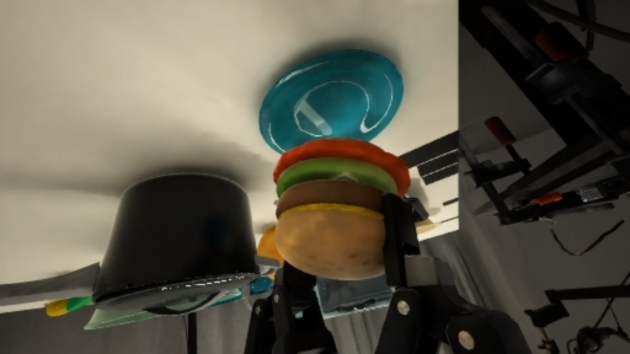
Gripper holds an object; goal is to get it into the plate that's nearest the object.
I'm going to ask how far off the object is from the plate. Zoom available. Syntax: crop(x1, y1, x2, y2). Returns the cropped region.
crop(150, 4, 500, 354)
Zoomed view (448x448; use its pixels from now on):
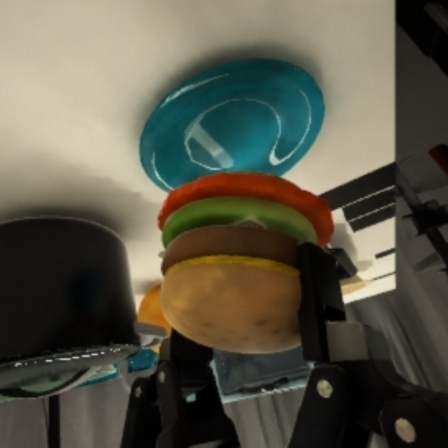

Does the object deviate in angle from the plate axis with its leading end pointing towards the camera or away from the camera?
away

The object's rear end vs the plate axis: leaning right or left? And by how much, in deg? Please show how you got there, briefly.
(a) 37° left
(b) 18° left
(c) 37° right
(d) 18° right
Leading end at (249, 208)
50 mm back along its center line: (242, 309)
If it were straight, that would be at (282, 309)
The difference has a component of 37.8 px left
At about 2.41 px/mm, that's 37.8 / 2.41 = 15.7 mm
Its rear end leans asin(15.7 / 50) = 18° that way, so its leading end points right
Final answer: b

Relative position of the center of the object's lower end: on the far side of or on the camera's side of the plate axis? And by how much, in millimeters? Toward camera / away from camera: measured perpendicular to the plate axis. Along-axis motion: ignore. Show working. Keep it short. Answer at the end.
Leading end at (249, 208), plate at (232, 152)
Gap along the axis ≈ 35.0 mm
Pushed straight in, it lands at (231, 154)
Its miss has a component of 1.1 px away from the camera
Scale that way ≈ 1.13 px/mm
Offset = 1.1 / 1.13 = 1.0 mm
Final answer: far side, 1.0 mm
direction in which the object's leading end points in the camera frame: [0.12, -0.86, 0.50]
